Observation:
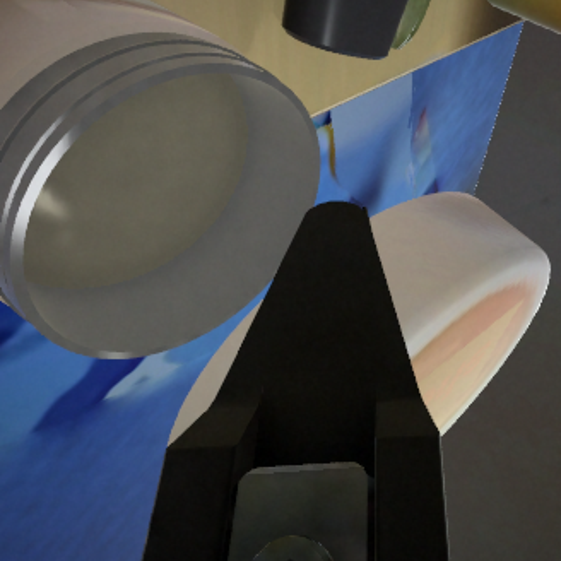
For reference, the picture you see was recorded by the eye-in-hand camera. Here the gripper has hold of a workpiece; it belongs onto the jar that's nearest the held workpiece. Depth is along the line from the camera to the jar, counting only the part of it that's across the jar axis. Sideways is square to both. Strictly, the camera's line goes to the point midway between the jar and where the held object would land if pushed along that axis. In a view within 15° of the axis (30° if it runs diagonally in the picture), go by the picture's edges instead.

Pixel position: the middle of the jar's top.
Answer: (201, 224)

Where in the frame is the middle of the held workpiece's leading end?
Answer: (358, 351)

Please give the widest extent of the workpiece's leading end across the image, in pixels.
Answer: 419 px

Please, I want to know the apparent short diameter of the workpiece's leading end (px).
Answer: 157 px

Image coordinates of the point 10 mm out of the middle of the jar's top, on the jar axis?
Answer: (235, 250)

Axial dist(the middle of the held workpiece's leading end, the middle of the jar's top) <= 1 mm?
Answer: No

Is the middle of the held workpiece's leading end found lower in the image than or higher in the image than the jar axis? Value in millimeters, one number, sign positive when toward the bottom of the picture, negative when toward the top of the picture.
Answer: 1

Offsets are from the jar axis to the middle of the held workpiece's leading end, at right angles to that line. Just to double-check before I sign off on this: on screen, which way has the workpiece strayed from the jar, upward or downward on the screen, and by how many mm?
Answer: Downward, 1 mm

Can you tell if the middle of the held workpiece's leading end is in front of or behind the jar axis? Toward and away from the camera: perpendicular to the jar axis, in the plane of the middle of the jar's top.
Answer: Behind

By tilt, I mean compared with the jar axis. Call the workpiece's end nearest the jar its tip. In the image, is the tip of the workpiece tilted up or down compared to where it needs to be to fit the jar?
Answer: up

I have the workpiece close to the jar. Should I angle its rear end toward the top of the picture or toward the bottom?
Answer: Top

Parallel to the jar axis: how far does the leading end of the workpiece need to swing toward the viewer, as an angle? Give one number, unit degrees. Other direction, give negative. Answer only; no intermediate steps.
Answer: 0

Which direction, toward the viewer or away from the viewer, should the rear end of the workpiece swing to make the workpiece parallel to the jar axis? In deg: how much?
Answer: 0 degrees

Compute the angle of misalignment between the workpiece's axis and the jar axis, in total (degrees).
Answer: 8 degrees
